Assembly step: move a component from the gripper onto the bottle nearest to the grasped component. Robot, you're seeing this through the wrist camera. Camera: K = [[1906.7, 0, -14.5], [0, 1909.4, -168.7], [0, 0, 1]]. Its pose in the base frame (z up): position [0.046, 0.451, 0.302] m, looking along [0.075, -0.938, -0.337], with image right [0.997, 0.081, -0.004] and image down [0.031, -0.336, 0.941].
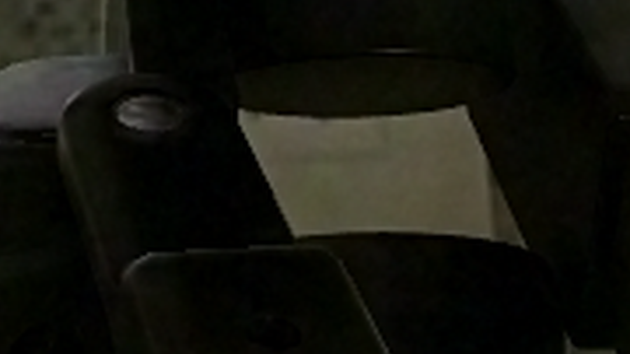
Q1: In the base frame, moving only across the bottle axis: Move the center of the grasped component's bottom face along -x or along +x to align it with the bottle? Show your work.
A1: Move right ≈ 0.3 mm, along [0.96, 0.27, 0.00]
Move to the far side ≈ -5.4 mm, along [0.27, -0.96, 0.00]
x: 0.3 × 0.96 + -5.4 × 0.27 = -1.2 mm
Final answer: -x
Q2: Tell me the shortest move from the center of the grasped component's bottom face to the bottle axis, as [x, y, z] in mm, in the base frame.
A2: [-1.2, 5.3, 0.0]
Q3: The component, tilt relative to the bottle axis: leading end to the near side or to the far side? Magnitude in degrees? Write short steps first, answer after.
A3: If it were straight, the component would be seen about 83° from end-on
It's seen about 78° from end-on
Its rear end leans 83 - 78 = 5° to the near side, so its leading end points to the far side
Final answer: 5° to the far side
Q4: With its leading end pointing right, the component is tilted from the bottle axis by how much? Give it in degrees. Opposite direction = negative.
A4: 0
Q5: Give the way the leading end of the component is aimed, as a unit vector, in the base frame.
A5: [0.02, -0.10, -1.00]
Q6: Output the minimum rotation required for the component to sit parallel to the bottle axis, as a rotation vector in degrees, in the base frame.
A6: [5, 1, 0]
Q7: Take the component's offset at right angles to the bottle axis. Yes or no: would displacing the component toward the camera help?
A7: Yes
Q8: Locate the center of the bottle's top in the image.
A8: [358, 90]
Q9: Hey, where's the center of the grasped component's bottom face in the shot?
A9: [365, 273]
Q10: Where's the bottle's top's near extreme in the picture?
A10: [356, 55]
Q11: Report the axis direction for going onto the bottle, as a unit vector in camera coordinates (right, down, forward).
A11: [0.00, -0.94, 0.34]
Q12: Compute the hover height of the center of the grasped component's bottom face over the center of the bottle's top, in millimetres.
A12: 13.7
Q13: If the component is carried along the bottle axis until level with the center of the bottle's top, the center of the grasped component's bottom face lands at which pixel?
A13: [354, 103]
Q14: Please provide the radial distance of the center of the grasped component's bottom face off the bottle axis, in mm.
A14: 5.4
